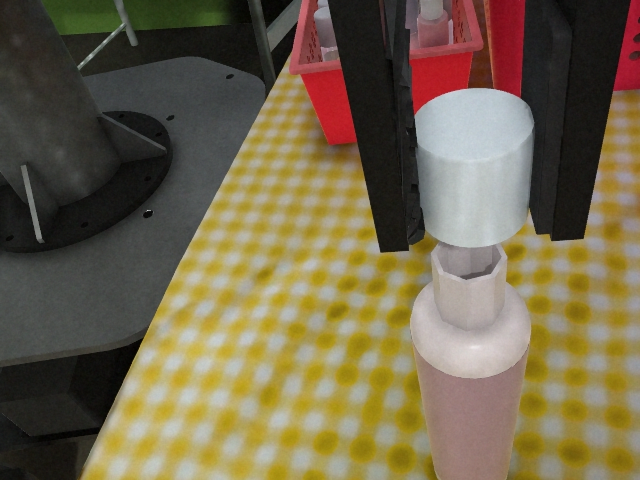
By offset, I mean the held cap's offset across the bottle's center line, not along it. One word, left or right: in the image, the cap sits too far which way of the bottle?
right
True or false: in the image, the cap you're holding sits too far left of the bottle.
False
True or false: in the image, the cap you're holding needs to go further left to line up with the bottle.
True
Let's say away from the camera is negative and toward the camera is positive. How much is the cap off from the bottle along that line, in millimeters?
+5.8 mm
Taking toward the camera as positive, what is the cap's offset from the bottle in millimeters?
5.8 mm
